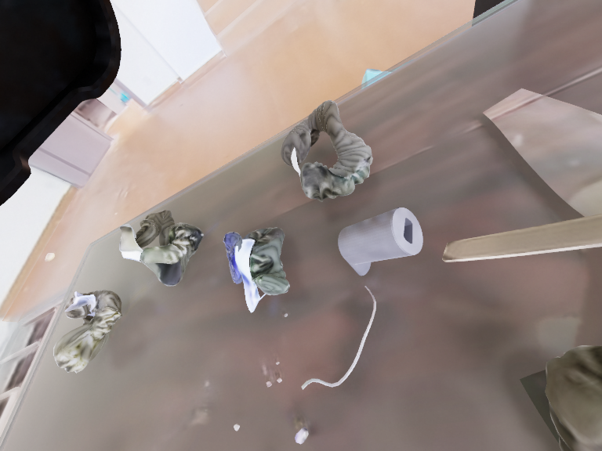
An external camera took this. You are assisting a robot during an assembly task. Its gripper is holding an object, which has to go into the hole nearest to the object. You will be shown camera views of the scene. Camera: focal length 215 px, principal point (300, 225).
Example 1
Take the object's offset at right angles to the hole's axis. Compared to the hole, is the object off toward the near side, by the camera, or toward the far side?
Toward the near side, 2.8 mm.

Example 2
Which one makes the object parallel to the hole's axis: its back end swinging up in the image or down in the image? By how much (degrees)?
Down, 0.2°
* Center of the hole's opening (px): (408, 230)
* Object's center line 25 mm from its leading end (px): (575, 233)
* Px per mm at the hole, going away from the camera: 1.6
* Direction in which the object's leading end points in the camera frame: [-0.52, 0.27, 0.81]
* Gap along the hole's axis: 9.4 mm
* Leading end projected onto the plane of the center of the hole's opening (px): (411, 258)
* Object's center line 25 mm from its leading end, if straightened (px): (575, 233)
